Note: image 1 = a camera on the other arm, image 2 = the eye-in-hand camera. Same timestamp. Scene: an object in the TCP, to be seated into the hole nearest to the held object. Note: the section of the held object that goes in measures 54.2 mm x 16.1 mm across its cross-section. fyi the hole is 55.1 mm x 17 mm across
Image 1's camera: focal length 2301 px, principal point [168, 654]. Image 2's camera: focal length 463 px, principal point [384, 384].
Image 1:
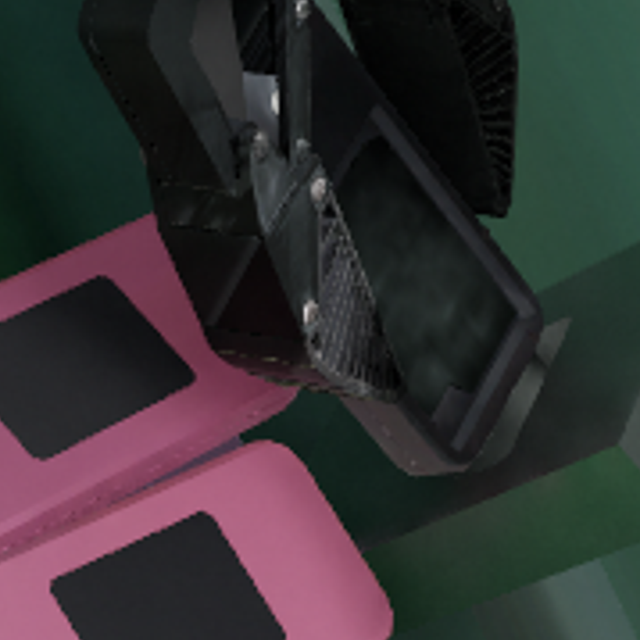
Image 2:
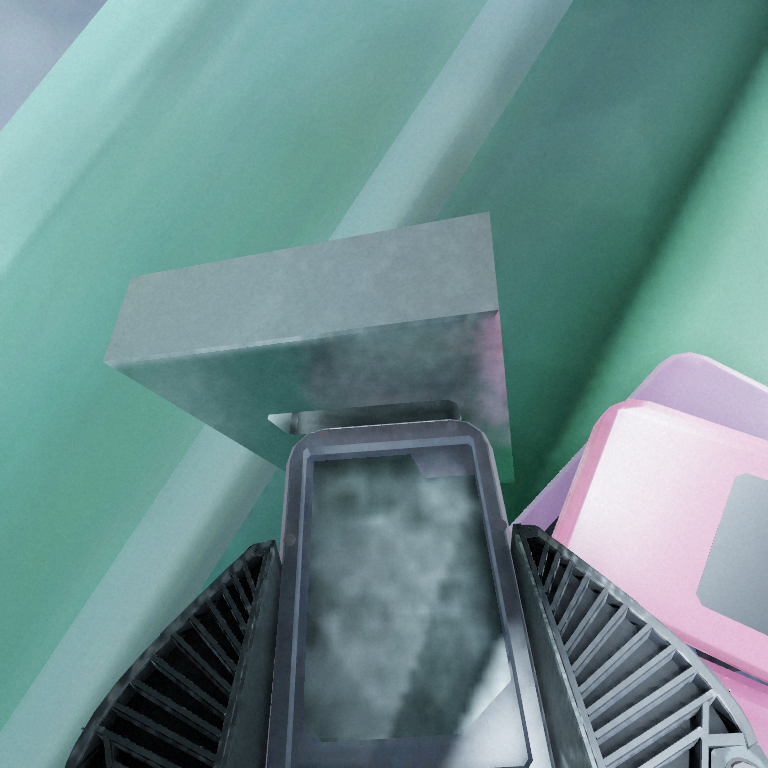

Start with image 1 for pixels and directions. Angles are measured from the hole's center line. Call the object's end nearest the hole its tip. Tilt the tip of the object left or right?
Right
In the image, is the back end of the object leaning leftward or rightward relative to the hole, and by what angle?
Rightward, 2°
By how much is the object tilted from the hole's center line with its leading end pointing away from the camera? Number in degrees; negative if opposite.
10
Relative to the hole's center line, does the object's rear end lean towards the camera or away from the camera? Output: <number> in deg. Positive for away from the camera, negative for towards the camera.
-10
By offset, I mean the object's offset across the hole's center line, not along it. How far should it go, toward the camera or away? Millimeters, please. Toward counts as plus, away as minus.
-4.2 mm
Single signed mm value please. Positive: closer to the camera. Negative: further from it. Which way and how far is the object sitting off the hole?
4.2
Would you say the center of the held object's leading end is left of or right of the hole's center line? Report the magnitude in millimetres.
6.0 mm left
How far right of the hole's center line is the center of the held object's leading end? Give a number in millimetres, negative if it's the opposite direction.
-6.0
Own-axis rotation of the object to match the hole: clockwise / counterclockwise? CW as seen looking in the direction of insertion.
counterclockwise
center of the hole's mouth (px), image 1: [514, 396]
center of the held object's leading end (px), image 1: [488, 405]
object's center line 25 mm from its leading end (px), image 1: [430, 332]
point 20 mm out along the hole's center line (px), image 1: [462, 335]
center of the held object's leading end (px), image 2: [388, 433]
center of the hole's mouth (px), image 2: [363, 418]
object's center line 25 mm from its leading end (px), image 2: [393, 519]
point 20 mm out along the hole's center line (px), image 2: [359, 488]
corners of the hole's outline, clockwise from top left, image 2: [262, 415], [455, 398], [462, 422], [288, 435]
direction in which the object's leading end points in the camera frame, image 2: [-0.05, -0.81, 0.58]
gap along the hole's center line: 4.1 mm
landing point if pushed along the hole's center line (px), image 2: [388, 419]
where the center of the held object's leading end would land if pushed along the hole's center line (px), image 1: [499, 417]
